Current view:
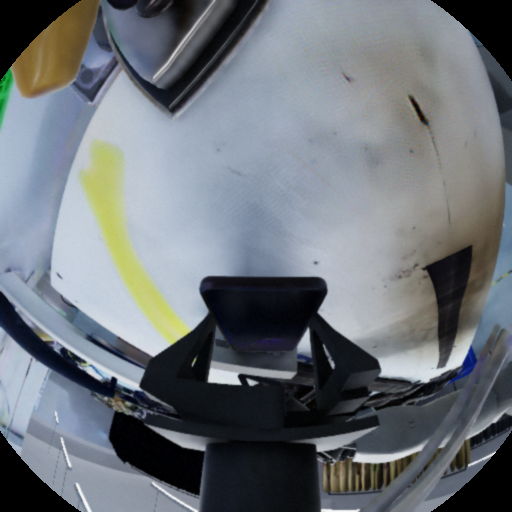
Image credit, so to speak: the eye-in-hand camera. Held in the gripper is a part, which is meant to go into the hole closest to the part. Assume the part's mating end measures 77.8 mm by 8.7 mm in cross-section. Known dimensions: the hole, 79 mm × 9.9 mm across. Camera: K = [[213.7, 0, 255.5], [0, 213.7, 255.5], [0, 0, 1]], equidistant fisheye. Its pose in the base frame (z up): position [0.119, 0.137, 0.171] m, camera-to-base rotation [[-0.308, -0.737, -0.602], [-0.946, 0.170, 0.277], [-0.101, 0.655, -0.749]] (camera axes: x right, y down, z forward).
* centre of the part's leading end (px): x=262, y=348
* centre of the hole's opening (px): x=245, y=347
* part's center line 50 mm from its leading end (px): x=262, y=337
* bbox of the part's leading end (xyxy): [234, 344, 290, 351]
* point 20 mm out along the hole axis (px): x=246, y=340
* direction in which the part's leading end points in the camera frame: [0.02, 0.62, 0.79]
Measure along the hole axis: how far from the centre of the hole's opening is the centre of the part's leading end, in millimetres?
Hard to tell at this size: probably 0 to 17 mm. A closer look would help.
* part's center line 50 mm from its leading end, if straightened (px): x=270, y=330
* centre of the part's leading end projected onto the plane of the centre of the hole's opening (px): x=261, y=350
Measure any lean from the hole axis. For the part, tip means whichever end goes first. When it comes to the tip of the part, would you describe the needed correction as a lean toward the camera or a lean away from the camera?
Toward
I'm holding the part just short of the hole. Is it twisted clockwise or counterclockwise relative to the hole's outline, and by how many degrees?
Counterclockwise, 5 degrees.
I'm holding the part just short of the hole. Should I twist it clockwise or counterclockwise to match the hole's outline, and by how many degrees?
Clockwise, 5 degrees.
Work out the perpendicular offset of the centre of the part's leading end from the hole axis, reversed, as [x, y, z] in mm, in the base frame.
[9.1, 19.0, -1.1]
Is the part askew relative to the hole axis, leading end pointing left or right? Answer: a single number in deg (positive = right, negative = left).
6
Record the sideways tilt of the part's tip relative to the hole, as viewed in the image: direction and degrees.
Right, 6°
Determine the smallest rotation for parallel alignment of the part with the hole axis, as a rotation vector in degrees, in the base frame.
[5, 10, -8]
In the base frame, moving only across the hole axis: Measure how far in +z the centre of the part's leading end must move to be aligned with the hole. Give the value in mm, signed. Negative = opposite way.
-1
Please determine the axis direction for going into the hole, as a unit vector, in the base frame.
[-0.90, 0.43, 0.00]
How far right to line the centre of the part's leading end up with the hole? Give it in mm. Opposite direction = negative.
-21
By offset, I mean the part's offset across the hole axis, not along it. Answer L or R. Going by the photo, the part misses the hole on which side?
R
